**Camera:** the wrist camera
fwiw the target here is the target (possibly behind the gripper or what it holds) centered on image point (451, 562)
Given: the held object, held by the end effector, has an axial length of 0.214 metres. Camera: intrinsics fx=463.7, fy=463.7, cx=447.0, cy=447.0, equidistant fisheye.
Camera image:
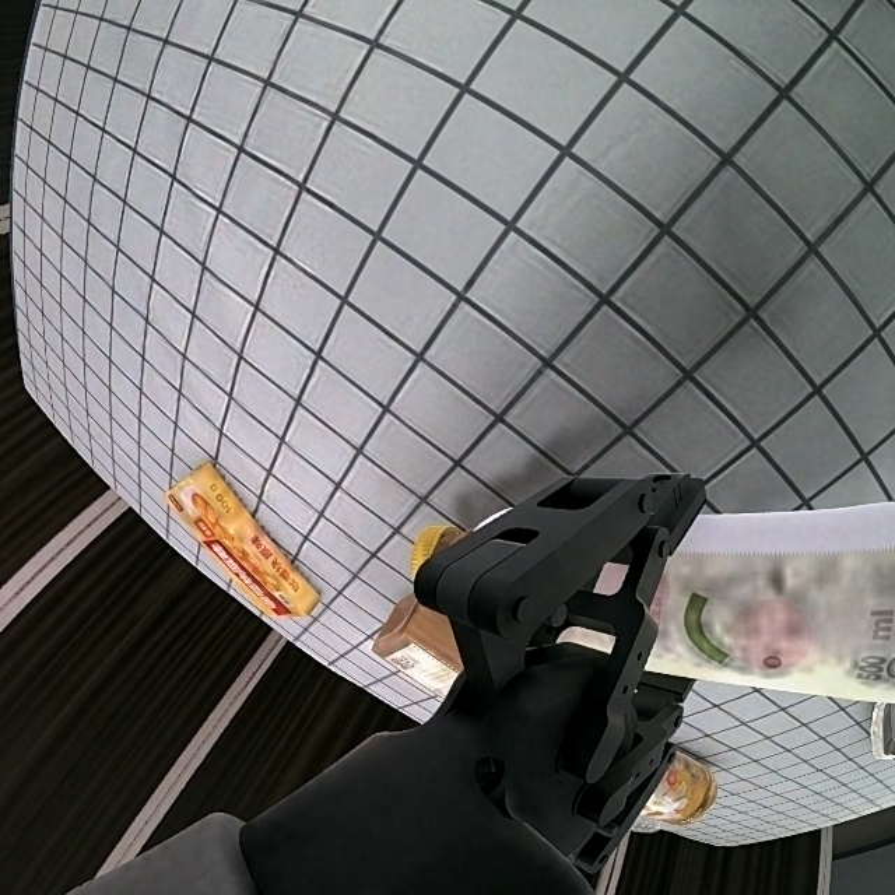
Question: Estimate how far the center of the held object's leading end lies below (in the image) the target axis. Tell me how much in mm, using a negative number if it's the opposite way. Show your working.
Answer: Leading end at (452, 566), target at (451, 562)
Gap along the axis ≈ 6.7 mm
Pushed straight in, it lands at (441, 565)
Its miss has a component of 3.5 px down in the image
Scale that way ≈ 1.91 px/mm
Offset = 3.5 / 1.91 = 1.8 mm
=> 1.8
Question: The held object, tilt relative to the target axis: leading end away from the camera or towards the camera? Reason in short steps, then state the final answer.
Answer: If it were straight, the held object would be seen about 64° from end-on
It's seen about 47° from end-on
Its rear end leans 64 - 47 = 17° towards the camera, so its leading end points away from the camera
=> Away
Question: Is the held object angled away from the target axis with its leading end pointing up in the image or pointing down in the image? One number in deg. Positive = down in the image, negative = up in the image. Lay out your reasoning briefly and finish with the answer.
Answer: Leading end at (452, 566)
50 mm back along its center line: (535, 578)
If it were straight, that would be at (550, 570)
The difference has a component of 8.6 px down in the image
At about 2.22 px/mm, that's 8.6 / 2.22 = 3.9 mm
Its rear end leans asin(3.9 / 50) = 4° that way, so its leading end points up in the image
=> -4
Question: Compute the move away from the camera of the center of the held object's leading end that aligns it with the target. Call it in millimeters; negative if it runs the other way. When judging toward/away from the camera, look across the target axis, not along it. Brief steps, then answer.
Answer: Leading end at (452, 566), target at (451, 562)
Gap along the axis ≈ 6.7 mm
Pushed straight in, it lands at (441, 565)
Its miss has a component of 9.9 px towards the camera
Scale that way ≈ 0.89 px/mm
Offset = 9.9 / 0.89 = 11.1 mm
=> 11.1
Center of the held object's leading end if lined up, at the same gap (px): (462, 563)
